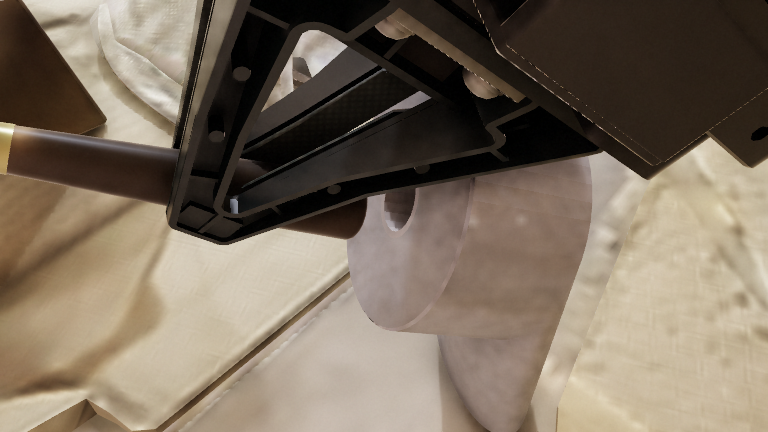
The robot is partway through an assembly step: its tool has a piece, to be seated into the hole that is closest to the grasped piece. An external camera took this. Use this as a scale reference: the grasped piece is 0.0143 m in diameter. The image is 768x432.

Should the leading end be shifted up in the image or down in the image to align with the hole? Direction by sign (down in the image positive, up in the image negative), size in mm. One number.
-4.2

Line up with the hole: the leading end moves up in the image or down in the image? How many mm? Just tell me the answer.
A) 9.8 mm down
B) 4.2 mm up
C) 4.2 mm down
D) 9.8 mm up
B

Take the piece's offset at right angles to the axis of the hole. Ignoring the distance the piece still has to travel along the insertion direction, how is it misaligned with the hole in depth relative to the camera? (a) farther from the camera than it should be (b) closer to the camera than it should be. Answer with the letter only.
a

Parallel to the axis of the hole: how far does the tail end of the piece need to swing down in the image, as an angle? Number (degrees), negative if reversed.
+1
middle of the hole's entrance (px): [399, 198]
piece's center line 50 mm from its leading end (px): [128, 170]
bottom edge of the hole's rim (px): [393, 231]
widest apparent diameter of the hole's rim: 66 px
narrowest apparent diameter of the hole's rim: 30 px
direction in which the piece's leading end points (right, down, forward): [0.89, 0.15, 0.43]
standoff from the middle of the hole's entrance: 8.5 mm
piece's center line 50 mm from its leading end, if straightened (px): [127, 173]
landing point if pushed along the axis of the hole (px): [389, 215]
